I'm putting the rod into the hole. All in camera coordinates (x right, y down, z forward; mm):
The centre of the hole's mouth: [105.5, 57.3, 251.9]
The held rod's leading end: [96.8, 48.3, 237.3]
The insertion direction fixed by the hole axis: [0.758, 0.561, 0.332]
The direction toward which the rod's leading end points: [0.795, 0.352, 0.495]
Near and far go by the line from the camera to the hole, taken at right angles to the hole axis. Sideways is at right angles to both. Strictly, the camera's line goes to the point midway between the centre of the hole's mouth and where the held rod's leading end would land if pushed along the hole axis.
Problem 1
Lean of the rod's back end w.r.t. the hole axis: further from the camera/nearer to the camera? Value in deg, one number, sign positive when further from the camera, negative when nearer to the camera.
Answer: -12
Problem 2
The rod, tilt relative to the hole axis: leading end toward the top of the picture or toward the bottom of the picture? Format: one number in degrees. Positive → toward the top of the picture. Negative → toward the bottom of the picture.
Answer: 10
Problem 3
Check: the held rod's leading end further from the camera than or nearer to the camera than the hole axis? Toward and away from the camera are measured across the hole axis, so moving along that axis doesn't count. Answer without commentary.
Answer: nearer
